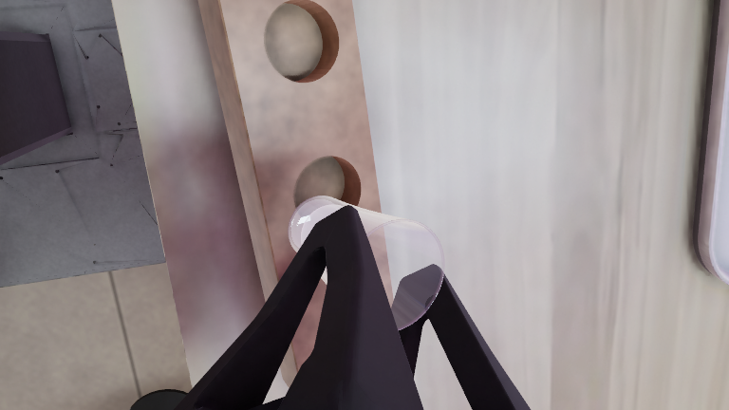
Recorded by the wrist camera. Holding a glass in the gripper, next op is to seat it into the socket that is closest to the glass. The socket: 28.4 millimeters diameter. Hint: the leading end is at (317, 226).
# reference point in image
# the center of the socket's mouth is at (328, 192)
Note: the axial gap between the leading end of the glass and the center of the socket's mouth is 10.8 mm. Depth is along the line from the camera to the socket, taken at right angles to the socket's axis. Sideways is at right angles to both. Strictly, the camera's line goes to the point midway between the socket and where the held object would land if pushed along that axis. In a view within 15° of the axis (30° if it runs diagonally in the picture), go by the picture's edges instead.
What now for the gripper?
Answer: Move the glass 13.1 mm up in the image and 2.8 mm away from the camera. Then push it straight in.

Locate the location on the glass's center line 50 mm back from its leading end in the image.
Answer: (388, 273)

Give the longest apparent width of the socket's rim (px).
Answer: 74 px

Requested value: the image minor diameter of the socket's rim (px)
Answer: 65 px

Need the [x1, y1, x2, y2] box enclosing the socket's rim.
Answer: [293, 156, 360, 228]

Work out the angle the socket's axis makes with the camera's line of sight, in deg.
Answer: 27.3°

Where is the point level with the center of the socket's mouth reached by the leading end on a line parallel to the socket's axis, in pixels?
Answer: (306, 219)

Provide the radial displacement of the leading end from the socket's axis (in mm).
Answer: 13.4 mm
